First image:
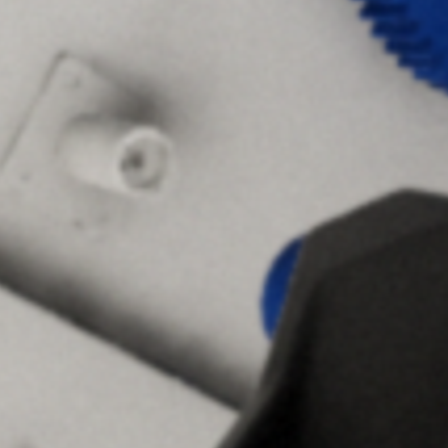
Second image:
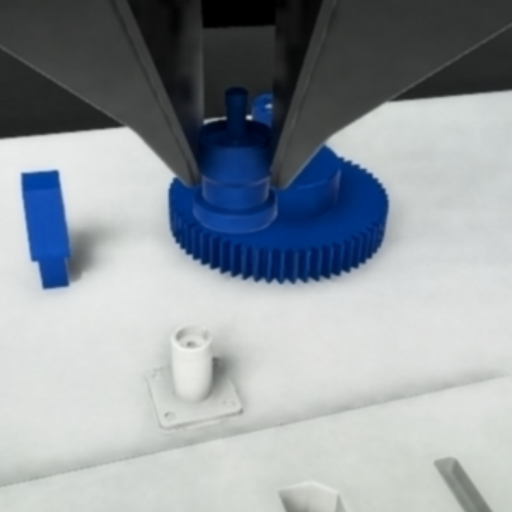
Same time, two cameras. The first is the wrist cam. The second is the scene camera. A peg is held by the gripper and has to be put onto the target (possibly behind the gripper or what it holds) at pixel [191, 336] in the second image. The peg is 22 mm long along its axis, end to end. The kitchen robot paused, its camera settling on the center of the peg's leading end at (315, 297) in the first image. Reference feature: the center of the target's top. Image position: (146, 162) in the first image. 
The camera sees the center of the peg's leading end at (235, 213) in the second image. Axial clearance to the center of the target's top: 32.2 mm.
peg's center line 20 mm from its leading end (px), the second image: (236, 100)
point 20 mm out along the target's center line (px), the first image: (238, 186)

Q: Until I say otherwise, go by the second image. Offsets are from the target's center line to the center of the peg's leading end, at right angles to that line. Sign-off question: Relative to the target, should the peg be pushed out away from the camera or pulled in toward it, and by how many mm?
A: Out away from the camera, 6 mm

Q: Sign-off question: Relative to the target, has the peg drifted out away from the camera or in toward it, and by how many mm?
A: In toward the camera, 6 mm
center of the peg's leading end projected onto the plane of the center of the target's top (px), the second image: (232, 354)

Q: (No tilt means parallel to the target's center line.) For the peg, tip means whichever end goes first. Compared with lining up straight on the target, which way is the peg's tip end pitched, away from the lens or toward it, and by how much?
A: Toward the lens, 2°

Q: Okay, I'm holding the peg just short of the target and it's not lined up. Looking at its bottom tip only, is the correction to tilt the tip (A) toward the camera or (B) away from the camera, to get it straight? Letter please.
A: B
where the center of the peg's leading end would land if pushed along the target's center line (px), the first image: (158, 244)
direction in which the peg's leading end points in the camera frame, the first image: [-0.55, -0.04, 0.83]
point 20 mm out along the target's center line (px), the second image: (189, 254)

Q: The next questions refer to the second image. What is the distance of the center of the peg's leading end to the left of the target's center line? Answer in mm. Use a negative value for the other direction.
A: -8

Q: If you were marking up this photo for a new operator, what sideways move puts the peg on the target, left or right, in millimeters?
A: Left, 8 mm
